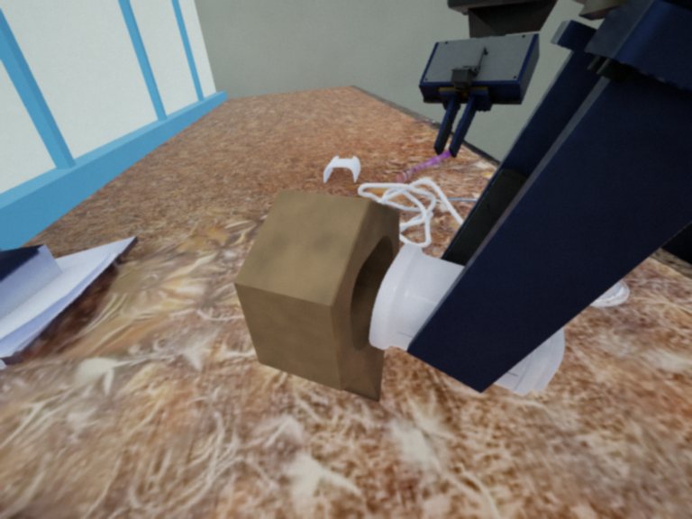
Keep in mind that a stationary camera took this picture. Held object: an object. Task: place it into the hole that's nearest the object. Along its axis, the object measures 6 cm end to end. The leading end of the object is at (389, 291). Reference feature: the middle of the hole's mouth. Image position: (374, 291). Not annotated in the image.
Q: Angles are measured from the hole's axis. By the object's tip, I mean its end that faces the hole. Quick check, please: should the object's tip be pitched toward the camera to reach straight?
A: No
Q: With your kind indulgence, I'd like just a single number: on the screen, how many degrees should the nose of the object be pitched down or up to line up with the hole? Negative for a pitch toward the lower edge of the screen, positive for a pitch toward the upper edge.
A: -7°
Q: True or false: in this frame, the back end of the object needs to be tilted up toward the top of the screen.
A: True
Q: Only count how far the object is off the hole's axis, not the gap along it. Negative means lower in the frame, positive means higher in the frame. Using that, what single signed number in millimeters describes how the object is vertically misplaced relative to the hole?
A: +0.9 mm
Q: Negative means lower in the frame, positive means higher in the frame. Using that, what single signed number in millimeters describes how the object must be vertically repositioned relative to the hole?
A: -0.9 mm
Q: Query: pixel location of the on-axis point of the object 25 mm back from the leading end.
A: (451, 312)
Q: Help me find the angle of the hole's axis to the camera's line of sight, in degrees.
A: 73
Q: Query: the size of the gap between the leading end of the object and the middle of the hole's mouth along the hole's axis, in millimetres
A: 5.0
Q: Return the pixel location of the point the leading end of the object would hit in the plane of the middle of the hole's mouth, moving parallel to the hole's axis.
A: (377, 289)
